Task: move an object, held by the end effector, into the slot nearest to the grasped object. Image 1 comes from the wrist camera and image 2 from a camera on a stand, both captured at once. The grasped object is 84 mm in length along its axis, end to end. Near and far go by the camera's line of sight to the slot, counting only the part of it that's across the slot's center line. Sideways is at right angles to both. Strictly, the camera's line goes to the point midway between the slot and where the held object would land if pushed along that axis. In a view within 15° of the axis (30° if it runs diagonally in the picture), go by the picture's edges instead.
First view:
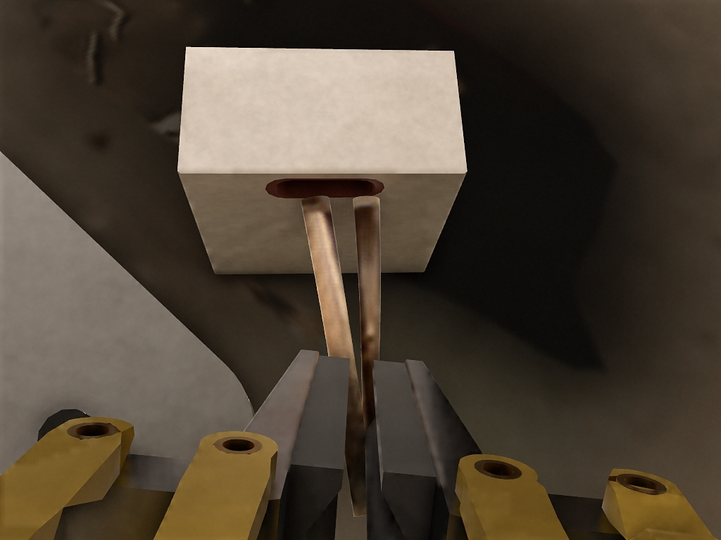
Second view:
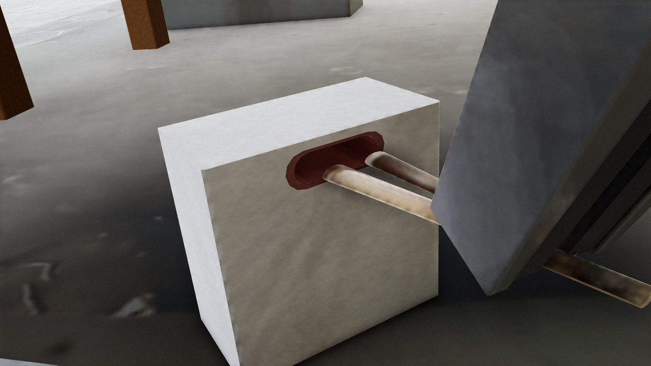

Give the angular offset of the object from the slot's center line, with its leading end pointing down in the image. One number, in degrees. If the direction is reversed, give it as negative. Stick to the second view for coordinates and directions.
4
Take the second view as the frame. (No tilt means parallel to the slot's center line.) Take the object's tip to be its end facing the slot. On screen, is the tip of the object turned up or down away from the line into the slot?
down
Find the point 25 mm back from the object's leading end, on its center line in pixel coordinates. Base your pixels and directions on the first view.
[348, 279]
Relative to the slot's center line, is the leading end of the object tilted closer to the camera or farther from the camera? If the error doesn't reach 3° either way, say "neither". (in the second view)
neither
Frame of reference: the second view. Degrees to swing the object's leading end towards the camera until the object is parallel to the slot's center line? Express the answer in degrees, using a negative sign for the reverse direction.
-1
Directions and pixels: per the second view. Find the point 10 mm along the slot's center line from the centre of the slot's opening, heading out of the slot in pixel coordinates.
[356, 171]
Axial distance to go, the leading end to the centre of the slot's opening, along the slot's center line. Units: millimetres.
1.6 mm
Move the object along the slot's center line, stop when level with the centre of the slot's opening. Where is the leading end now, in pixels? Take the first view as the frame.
[339, 192]
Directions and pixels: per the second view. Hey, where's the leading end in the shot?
[353, 164]
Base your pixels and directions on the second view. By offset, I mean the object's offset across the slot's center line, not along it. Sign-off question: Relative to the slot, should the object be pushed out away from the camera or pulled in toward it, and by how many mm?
In toward the camera, 4.5 mm
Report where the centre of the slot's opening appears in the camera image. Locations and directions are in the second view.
[337, 160]
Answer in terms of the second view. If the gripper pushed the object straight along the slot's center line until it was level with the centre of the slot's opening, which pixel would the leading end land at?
[350, 163]
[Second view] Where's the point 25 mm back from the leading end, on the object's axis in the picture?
[412, 190]
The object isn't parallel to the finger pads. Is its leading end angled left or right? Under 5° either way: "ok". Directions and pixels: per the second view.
left
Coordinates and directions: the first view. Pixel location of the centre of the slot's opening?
[325, 188]
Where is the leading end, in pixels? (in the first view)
[339, 197]
